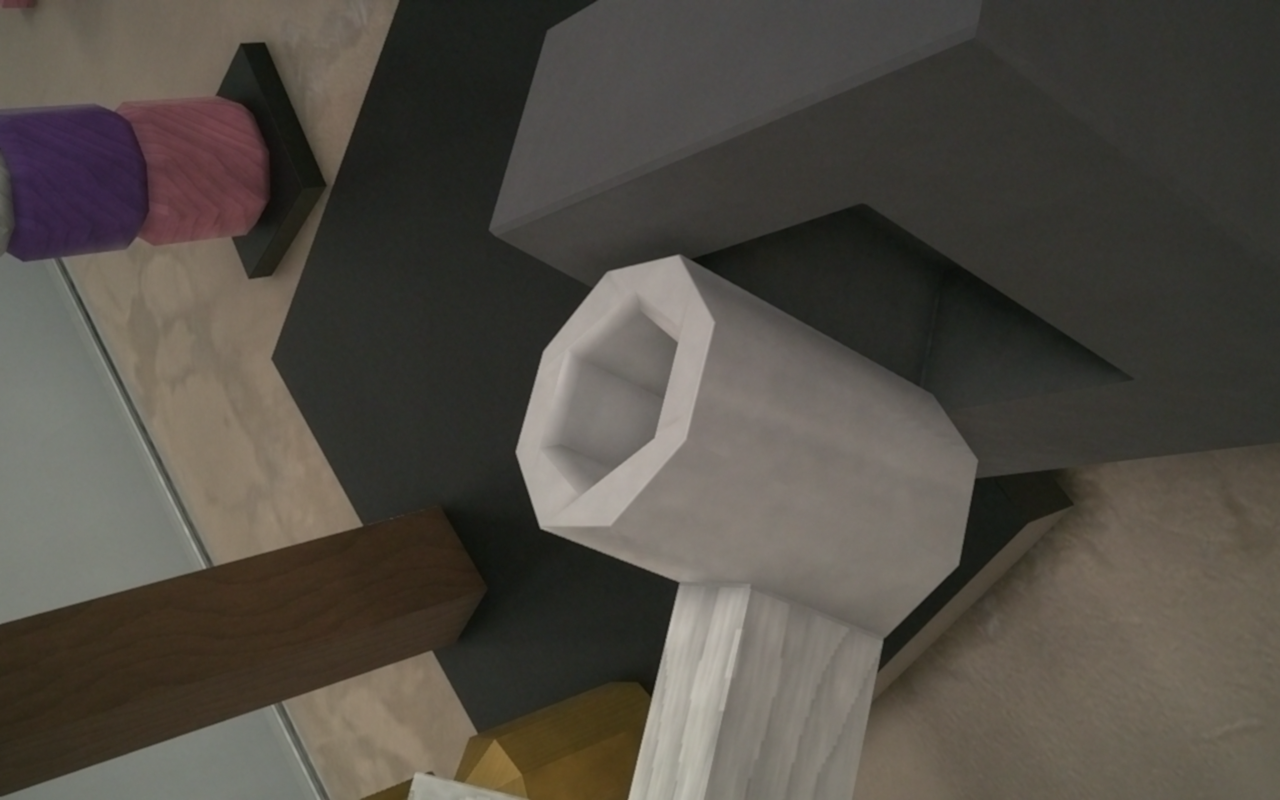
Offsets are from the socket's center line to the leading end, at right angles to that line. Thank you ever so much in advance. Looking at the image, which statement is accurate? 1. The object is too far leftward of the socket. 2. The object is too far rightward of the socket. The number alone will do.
1
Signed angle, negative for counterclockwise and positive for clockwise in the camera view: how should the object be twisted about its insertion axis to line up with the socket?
-2°
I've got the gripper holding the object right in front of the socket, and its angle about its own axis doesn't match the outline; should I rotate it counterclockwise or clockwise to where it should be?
Rotate it 2° counterclockwise.
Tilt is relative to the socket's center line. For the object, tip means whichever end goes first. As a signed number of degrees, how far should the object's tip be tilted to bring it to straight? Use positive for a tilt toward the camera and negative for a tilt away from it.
-3°
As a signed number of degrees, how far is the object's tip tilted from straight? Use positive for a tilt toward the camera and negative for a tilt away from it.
+3°
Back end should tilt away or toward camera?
toward
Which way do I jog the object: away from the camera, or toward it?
toward
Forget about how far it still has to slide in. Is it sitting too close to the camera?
No
